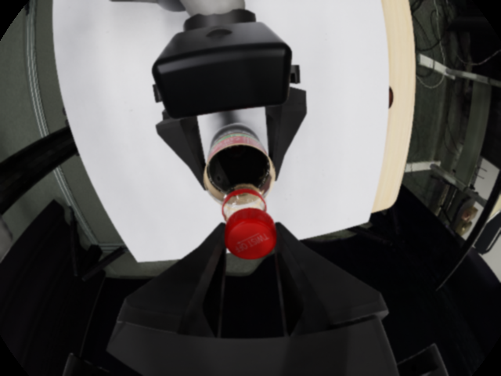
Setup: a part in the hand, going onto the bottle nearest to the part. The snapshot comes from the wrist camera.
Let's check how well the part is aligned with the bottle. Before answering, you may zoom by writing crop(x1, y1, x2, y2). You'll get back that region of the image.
crop(220, 190, 320, 290)
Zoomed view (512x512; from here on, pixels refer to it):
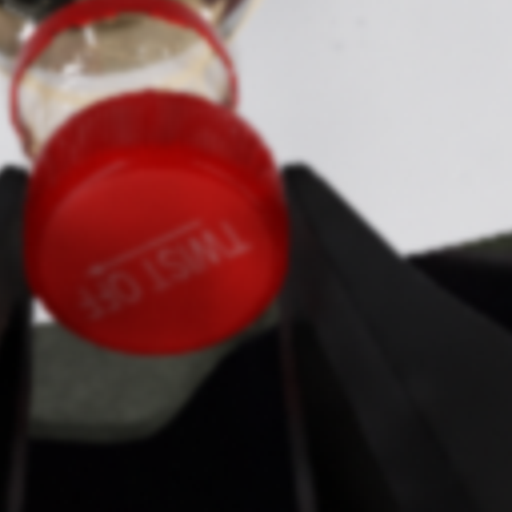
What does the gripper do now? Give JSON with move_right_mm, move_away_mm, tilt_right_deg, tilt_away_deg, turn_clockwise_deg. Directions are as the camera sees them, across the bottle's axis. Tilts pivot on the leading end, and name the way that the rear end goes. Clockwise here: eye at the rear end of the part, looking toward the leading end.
{"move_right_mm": -1.9, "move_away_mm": -0.1, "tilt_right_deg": 5, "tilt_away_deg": 7, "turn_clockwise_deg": 0}
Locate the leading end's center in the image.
[154, 198]
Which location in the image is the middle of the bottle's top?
[133, 164]
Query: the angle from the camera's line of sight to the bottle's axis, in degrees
40.1 degrees
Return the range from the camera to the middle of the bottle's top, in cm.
12.5 cm
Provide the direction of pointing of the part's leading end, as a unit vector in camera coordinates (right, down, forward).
[-0.02, -0.40, 0.92]
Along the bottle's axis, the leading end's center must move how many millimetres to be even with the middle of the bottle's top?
6.6 mm
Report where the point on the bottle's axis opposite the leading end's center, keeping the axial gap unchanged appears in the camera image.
[139, 200]
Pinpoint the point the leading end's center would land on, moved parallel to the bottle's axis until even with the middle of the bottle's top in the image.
[148, 162]
